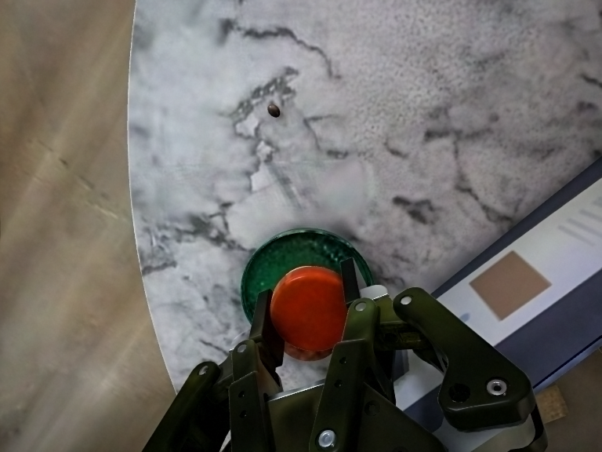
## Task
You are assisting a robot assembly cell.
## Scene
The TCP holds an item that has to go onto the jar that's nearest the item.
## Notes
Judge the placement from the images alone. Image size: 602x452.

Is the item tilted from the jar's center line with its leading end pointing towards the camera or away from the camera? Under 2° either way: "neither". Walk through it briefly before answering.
Leading end at (313, 304)
10 mm back along its center line: (312, 315)
If it were straight, that would be at (313, 313)
The difference has a component of 2.1 px away from the camera
At about 1.89 px/mm, that's 2.1 / 1.89 = 1.1 mm
Its back end leans asin(1.1 / 10) = 6° that way, so its leading end points towards the camera
Final answer: Towards
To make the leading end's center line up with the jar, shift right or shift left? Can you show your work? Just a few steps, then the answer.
Leading end at (313, 304), jar at (308, 329)
Gap along the axis ≈ 13.1 mm
Pushed straight on, it lands at (313, 294)
Its miss has a component of 3.4 px right
Scale that way ≈ 1.81 px/mm
Offset = 3.4 / 1.81 = 1.9 mm
Final answer: Left
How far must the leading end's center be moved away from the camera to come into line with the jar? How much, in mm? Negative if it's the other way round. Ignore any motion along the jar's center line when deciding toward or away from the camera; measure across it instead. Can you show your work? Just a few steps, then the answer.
Leading end at (313, 304), jar at (308, 329)
Gap along the axis ≈ 13.1 mm
Pushed straight on, it lands at (313, 294)
Its miss has a component of 35.5 px towards the camera
Scale that way ≈ 1.67 px/mm
Offset = 35.5 / 1.67 = 21.3 mm
Final answer: 21.3
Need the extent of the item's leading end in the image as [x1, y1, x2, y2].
[271, 265, 355, 340]
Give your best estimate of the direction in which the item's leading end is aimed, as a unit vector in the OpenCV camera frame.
[0.07, -0.33, 0.94]
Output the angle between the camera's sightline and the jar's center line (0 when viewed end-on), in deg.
28
